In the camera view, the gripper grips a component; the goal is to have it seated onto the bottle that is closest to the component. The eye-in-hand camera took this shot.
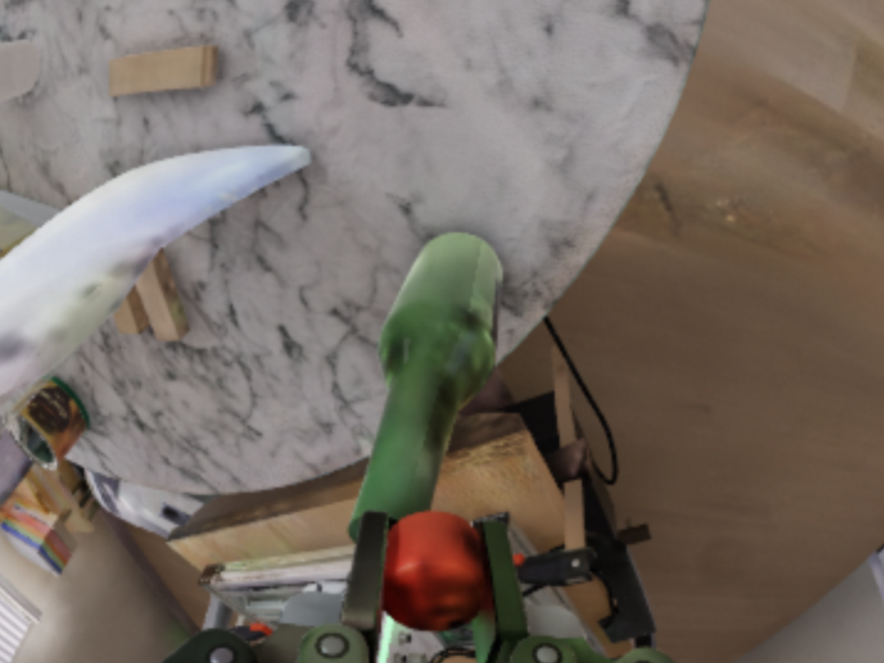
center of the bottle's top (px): [385, 539]
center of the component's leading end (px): [433, 548]
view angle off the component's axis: 43°
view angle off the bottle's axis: 58°
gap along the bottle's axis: 3.9 mm
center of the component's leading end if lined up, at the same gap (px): [382, 550]
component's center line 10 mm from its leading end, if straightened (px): [426, 581]
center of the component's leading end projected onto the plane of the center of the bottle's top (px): [435, 536]

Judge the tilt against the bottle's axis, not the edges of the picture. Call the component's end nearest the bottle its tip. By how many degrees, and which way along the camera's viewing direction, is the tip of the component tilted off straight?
16° away from the camera

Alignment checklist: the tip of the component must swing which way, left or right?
right

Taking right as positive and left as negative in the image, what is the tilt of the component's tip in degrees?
-7°

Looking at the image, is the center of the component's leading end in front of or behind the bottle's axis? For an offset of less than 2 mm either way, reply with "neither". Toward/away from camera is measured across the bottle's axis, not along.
in front

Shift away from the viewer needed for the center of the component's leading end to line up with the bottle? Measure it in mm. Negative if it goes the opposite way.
7.0
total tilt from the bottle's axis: 18°
